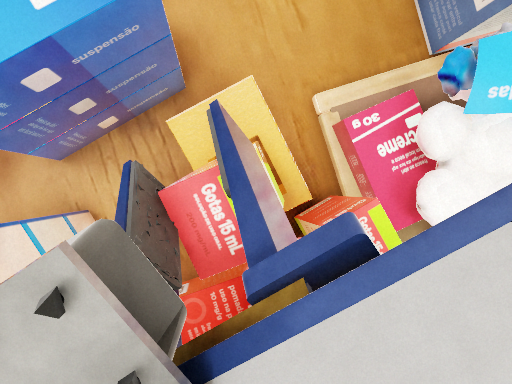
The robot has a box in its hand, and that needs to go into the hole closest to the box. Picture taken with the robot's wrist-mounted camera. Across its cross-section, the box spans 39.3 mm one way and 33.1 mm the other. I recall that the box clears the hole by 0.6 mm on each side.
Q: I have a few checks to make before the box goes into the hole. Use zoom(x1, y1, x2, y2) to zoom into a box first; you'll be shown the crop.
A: zoom(110, 80, 330, 300)
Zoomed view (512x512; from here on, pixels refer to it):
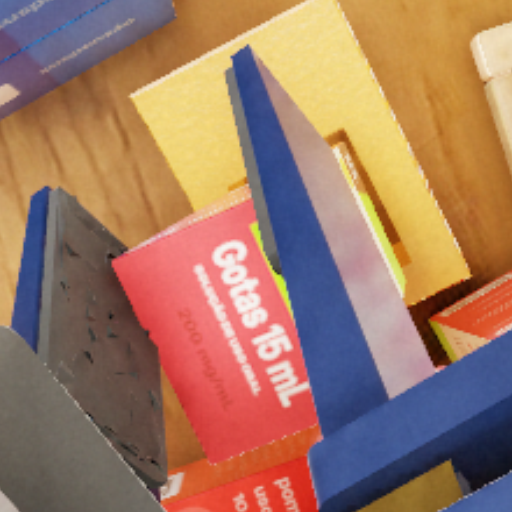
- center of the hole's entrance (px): (320,225)
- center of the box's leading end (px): (317,237)
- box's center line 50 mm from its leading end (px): (284,280)
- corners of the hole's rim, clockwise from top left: (226,187), (343,127), (412,262), (298,317)
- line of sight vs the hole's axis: 15°
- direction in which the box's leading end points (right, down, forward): [0.11, -0.20, 0.97]
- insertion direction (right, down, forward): [0.00, -0.29, 0.96]
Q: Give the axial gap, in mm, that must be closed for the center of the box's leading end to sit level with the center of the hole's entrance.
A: Can't tell exactly when looking along the axis: about 0 to 19 mm. A look from the side would help.
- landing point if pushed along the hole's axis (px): (317,230)
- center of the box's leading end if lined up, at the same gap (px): (320,231)
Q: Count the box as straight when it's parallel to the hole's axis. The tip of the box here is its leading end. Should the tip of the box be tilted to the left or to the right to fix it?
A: The tip should be tilted to the left.
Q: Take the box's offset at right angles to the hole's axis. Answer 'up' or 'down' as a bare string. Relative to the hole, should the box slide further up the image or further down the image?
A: up
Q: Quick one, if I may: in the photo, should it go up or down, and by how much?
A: Up, 1.5 mm
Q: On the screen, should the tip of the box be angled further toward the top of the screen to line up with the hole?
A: Yes
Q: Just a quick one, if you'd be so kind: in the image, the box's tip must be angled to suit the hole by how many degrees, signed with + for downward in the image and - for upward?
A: -5°
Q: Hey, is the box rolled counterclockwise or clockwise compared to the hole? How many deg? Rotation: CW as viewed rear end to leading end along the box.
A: clockwise, 3°
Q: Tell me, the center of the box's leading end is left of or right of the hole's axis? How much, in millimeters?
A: left, 0.8 mm
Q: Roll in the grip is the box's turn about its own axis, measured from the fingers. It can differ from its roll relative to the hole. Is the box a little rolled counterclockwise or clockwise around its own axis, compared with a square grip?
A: clockwise
